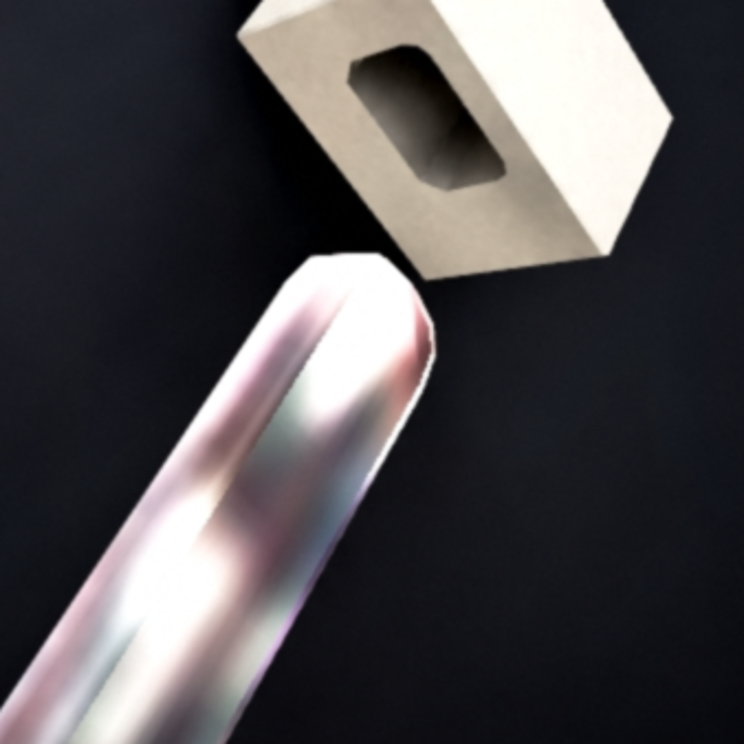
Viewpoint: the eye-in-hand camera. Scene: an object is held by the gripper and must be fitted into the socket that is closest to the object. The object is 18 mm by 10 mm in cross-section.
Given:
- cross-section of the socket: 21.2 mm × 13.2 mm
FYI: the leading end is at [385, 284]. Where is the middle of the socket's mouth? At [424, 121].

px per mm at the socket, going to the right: 8.4
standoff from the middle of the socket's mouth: 22.8 mm
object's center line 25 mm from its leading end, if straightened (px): [279, 465]
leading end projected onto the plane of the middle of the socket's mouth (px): [466, 145]

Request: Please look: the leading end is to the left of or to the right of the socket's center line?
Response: right

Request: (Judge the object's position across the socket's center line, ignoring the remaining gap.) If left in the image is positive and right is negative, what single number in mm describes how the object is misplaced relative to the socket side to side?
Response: -5.7 mm

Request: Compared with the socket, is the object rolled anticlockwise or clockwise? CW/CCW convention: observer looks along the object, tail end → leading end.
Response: clockwise

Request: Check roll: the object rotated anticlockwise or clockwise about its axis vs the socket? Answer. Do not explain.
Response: clockwise

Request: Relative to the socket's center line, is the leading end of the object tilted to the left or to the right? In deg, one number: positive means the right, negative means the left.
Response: 0.9

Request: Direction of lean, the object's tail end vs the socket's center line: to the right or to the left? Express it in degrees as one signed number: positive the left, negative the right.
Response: 0.9
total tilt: 1.2°
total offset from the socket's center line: 5.7 mm
